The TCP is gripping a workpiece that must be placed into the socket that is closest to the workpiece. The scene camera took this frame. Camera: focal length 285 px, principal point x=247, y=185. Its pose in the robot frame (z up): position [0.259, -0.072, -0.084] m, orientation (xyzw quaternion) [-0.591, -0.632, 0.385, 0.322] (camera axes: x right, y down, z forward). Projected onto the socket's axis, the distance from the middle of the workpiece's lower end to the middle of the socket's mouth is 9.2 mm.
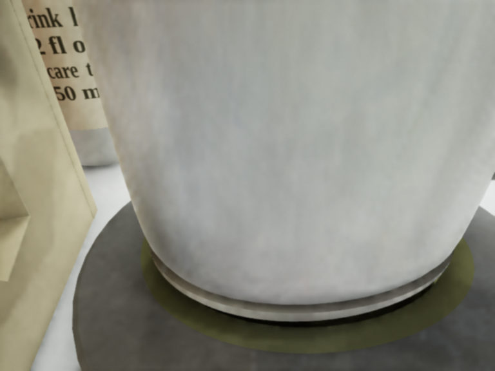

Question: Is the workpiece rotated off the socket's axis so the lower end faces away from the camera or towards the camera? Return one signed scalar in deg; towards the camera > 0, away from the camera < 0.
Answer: -1
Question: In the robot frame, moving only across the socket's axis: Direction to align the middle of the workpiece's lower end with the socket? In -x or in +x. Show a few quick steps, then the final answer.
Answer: Move right ≈ 1.4 mm, along [0.07, 1.00, 0.00]
Move away from the camera ≈ 6.1 mm, along [-1.00, 0.07, 0.00]
x: 1.4 × 0.07 + 6.1 × -1.0 = -6.0 mm
=> -x
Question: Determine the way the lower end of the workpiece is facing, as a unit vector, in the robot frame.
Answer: [-0.02, 0.02, -1.00]
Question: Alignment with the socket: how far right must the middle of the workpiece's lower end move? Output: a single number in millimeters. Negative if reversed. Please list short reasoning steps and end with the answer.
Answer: Lower end at x=291, y=213, socket at x=295, y=225
Gap along the axis ≈ 9.2 mm
Pushed straight in, it lands at x=290, y=237
Its miss has a component of 4.3 px left
Scale that way ≈ 3.11 px/mm
Offset = 4.3 / 3.11 = 1.4 mm
=> 1.4
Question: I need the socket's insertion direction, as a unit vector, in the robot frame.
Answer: [0.00, 0.00, -1.00]
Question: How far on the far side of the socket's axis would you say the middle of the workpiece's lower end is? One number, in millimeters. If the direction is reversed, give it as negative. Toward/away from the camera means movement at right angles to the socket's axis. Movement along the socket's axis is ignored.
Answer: -6.1
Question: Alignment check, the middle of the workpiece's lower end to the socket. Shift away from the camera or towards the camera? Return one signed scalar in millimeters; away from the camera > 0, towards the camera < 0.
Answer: 6.1
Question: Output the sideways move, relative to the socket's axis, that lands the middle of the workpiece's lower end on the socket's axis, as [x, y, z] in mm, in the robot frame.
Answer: [-6.0, 1.8, 0.0]
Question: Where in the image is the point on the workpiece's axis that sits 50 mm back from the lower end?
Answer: x=294, y=23
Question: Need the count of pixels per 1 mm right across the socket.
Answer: 3.0
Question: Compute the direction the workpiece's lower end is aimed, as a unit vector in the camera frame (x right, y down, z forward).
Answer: [0.07, 0.86, 0.51]
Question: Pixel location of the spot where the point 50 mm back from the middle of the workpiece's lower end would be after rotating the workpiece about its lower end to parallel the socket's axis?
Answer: x=298, y=22
